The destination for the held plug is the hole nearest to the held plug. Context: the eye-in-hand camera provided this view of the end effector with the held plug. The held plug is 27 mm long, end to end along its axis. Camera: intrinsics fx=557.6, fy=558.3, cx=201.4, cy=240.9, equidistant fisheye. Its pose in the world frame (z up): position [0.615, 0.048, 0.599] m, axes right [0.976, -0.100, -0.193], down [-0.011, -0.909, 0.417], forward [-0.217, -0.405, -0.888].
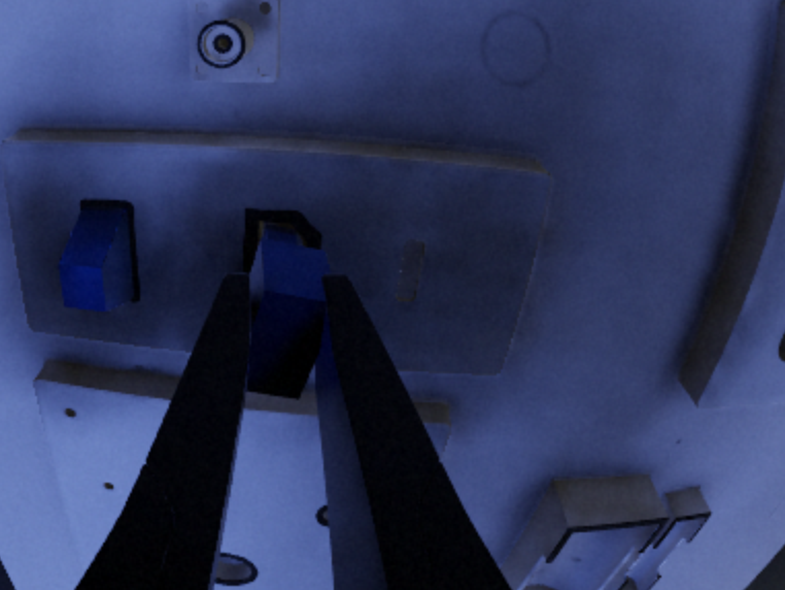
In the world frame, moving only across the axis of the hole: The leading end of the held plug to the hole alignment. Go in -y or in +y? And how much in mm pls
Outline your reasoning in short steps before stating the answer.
Move right ≈ 1.1 mm, along [0.98, -0.18, 0.00]
Move away from the camera ≈ 1.5 mm, along [-0.18, -0.98, 0.00]
y: 1.1 × -0.18 + 1.5 × -0.98 = -1.7 mm
=> -y, 1.7 mm
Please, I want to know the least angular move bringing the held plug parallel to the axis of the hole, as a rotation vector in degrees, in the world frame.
[-5, -8, 0]
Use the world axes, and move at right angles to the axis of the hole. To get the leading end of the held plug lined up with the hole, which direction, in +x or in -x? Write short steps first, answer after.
Move right ≈ 1.1 mm, along [0.98, -0.18, 0.00]
Move away from the camera ≈ 1.5 mm, along [-0.18, -0.98, 0.00]
x: 1.1 × 0.98 + 1.5 × -0.18 = 0.8 mm
=> +x
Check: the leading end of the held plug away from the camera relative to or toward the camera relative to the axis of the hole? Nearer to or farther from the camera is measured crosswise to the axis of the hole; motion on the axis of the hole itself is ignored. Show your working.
Leading end at (274, 263), hole at (279, 265)
Gap along the axis ≈ 2.7 mm
Pushed straight in, it lands at (275, 257)
Its miss has a component of 6.6 px toward the camera
Scale that way ≈ 4.33 px/mm
Offset = 6.6 / 4.33 = 1.5 mm
=> Toward
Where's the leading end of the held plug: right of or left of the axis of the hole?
Left
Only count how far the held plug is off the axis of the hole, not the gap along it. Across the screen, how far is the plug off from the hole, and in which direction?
1.1 mm to the left
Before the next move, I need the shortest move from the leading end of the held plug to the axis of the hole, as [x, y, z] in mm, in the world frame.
[0.8, -1.7, 0.0]
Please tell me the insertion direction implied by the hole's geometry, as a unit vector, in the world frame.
[0.00, 0.00, -1.00]
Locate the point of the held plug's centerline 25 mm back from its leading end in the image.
(282, 342)
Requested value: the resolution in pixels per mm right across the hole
4.8
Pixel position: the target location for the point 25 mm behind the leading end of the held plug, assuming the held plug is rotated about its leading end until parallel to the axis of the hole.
(261, 333)
